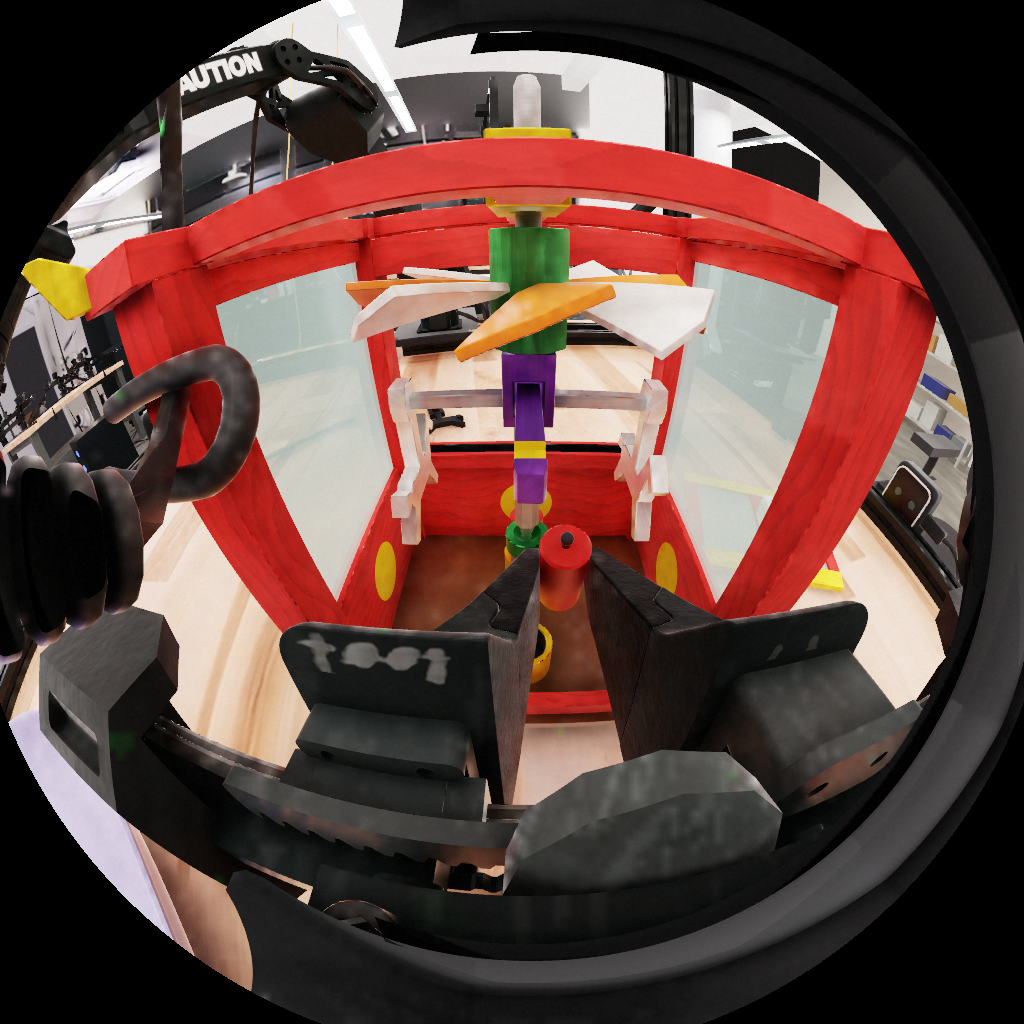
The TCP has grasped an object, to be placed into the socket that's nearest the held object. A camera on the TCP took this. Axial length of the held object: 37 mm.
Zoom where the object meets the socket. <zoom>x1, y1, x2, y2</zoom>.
<zoom>470, 470, 750, 750</zoom>
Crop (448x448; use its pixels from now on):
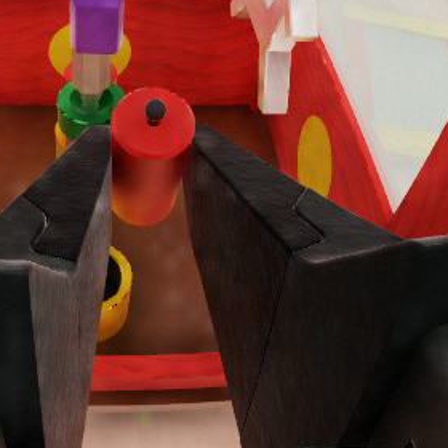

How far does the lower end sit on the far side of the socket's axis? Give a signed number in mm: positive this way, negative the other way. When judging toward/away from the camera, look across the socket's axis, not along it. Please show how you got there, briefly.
Lower end at (141, 195), socket at (89, 275)
Gap along the axis ≈ 24.3 mm
Pushed straight in, it lands at (133, 255)
Its miss has a component of 23.0 px farther from the camera
Scale that way ≈ 3.56 px/mm
Offset = 23.0 / 3.56 = 6.5 mm
Answer: 6.5

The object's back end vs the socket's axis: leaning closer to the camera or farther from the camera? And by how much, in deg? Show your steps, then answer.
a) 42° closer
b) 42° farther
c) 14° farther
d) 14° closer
Lower end at (141, 195)
30 mm back along its center line: (152, 126)
If it were straight, that would be at (153, 92)
The difference has a component of 30.3 px closer to the camera
At about 4.12 px/mm, that's 30.3 / 4.12 = 7.4 mm
Its back end leans asin(7.4 / 30) = 14° that way, so its lower end points farther from the camera
Answer: d

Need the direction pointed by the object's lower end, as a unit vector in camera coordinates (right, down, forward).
[0.04, 0.57, 0.82]

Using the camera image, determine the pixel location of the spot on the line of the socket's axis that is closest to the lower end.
(90, 217)

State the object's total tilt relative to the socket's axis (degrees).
14°
